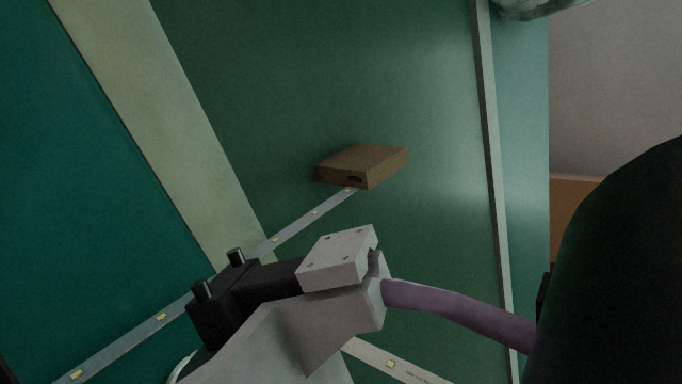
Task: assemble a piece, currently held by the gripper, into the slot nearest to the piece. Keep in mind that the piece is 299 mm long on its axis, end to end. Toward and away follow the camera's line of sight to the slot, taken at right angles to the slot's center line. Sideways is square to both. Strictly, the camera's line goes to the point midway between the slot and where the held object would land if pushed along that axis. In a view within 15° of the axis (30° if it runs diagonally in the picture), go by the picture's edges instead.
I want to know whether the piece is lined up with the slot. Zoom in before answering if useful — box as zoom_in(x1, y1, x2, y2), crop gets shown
zoom_in(300, 130, 410, 240)
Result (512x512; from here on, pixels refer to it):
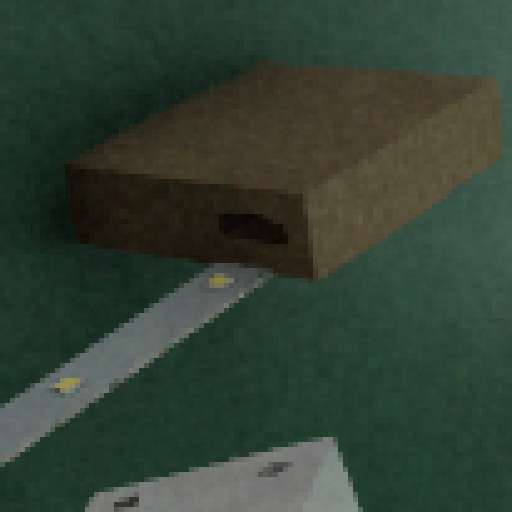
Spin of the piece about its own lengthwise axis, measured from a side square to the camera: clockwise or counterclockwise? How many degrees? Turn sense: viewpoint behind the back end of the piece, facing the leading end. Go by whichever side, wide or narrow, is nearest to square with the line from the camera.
Clockwise, 31.7°
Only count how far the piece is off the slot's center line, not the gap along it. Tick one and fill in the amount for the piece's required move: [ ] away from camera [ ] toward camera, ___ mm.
Toward camera, 5.3 mm
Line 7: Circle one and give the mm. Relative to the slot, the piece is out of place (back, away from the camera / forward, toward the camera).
Back, away from the camera, 5.3 mm
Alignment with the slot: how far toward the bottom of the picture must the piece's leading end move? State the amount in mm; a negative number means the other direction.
-4.9
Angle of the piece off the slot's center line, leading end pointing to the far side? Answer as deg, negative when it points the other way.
-0.2
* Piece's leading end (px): (245, 269)
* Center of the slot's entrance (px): (251, 226)
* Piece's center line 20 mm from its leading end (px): (159, 322)
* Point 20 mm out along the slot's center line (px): (164, 279)
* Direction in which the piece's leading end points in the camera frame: [0.62, -0.38, 0.68]
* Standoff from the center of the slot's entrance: 0.2 mm
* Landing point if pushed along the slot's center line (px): (246, 268)
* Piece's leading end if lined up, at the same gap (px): (250, 227)
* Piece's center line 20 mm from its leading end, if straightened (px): (160, 323)
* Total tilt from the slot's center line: 0.6°
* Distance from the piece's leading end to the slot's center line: 7.2 mm
